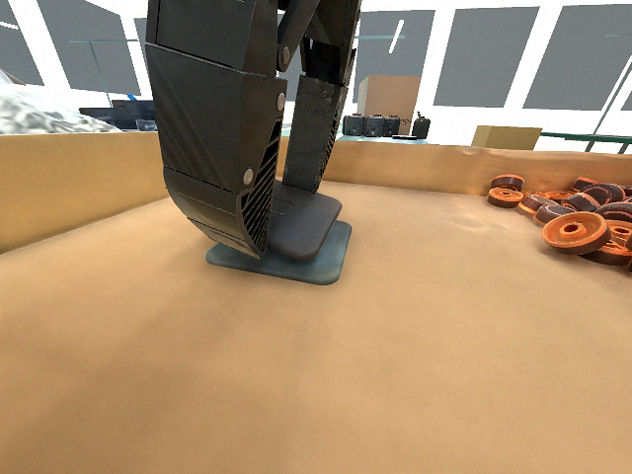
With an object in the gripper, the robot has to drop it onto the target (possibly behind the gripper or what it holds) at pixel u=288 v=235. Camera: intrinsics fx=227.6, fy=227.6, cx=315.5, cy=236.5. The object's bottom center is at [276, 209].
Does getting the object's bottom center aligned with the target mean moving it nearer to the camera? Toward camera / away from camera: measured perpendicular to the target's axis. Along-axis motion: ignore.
Yes
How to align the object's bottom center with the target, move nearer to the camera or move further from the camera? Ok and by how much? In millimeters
9.6 mm nearer
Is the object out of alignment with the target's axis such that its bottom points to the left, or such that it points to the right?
Left
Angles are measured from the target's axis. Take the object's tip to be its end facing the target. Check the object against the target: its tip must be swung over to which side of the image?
Right
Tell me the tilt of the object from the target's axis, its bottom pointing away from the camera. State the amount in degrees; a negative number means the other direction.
9.0
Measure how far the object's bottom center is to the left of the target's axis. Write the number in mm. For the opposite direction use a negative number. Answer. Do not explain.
6.9
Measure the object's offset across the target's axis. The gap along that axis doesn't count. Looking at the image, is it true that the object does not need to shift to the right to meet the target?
No
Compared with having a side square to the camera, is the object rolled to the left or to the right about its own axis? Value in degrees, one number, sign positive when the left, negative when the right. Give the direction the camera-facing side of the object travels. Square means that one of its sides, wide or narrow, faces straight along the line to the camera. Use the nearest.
23.0
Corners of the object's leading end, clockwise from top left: [180, 216], [254, 175], [344, 204], [312, 265]
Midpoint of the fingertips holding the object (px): [276, 221]
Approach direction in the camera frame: [-0.04, 0.89, 0.46]
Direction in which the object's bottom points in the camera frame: [-0.19, 0.80, 0.57]
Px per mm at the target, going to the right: 1.6
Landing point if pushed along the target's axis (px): [277, 229]
